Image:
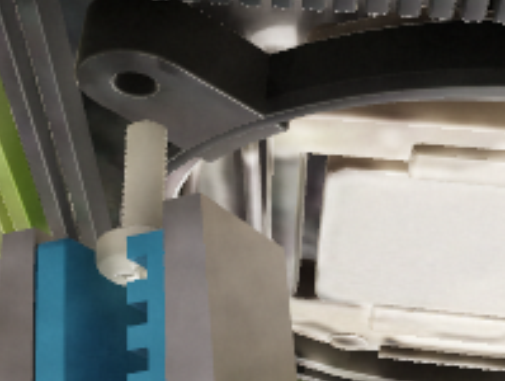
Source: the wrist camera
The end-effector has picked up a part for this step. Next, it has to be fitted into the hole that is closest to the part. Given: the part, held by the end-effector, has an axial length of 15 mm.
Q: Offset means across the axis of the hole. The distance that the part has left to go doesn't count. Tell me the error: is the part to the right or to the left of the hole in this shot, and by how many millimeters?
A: To the right, 1.8 millimeters

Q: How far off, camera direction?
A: 1.7 mm too far from the camera.

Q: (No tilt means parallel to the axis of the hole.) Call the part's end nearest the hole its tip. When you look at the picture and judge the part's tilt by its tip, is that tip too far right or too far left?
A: The tip is too far left.

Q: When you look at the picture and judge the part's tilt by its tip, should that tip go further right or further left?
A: The tip should go further right.
